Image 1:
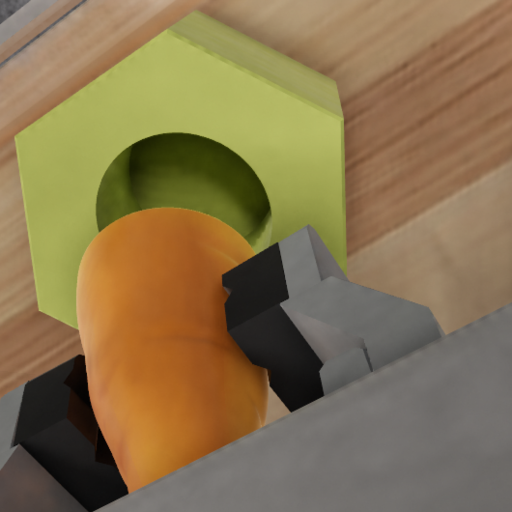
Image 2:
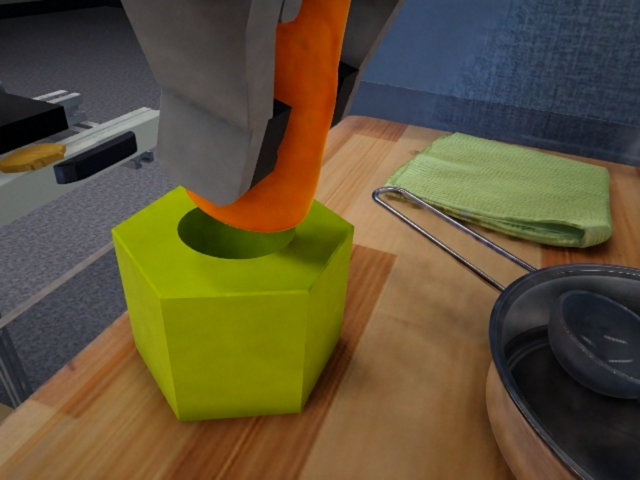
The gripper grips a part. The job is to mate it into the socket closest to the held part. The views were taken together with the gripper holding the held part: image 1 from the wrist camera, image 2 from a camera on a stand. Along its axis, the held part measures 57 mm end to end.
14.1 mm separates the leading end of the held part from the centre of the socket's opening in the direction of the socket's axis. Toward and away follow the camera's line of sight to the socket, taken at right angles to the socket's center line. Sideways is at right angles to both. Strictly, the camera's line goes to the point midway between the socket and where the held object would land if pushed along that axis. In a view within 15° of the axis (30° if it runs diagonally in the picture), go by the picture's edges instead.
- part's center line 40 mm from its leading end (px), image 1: [175, 453]
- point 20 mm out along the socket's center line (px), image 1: [166, 256]
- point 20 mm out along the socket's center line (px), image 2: [235, 159]
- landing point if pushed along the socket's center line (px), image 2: [248, 239]
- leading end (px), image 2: [247, 193]
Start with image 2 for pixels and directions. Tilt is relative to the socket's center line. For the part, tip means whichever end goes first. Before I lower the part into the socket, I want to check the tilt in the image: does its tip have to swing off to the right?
Yes
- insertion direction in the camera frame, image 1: [0.11, -0.34, 0.93]
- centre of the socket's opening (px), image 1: [182, 220]
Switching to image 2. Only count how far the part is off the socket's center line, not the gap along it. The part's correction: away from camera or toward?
Away from the camera.
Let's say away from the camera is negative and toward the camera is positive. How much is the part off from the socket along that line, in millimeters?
+6.9 mm
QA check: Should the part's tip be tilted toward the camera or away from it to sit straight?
The tip should be tilted 8° toward the camera.
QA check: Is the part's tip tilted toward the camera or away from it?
The tip is tilted 8° away from the camera.
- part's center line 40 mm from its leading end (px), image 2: [289, 31]
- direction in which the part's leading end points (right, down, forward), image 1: [-0.04, -0.54, 0.84]
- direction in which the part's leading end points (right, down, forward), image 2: [-0.30, 0.74, 0.60]
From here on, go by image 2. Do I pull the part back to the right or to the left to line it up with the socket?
left
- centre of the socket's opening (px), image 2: [237, 226]
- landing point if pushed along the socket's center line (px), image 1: [181, 260]
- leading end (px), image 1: [170, 287]
